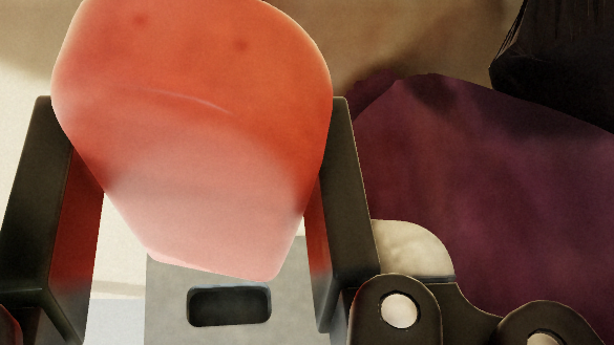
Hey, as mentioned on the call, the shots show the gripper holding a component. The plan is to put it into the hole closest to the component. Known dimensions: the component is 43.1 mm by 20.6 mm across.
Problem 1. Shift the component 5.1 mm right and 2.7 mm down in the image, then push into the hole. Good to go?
Not yet. Swing the component's back end 2° up in the image, pivoting on its leading end. Roll it 14° counterclockwise, as seen from its back end. Then make that move, and push it straight in.
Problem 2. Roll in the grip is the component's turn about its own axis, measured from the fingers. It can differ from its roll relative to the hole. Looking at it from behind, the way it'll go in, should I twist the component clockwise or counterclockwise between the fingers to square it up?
counterclockwise
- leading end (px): [217, 240]
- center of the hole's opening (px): [229, 304]
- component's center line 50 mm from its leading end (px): [211, 195]
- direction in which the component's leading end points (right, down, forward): [-0.15, 0.30, 0.94]
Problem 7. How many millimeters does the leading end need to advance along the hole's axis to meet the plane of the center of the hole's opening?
Unclear when looking along the axis: roughly 121 to 152 mm. A look from the side would help.
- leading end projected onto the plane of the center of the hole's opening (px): [219, 298]
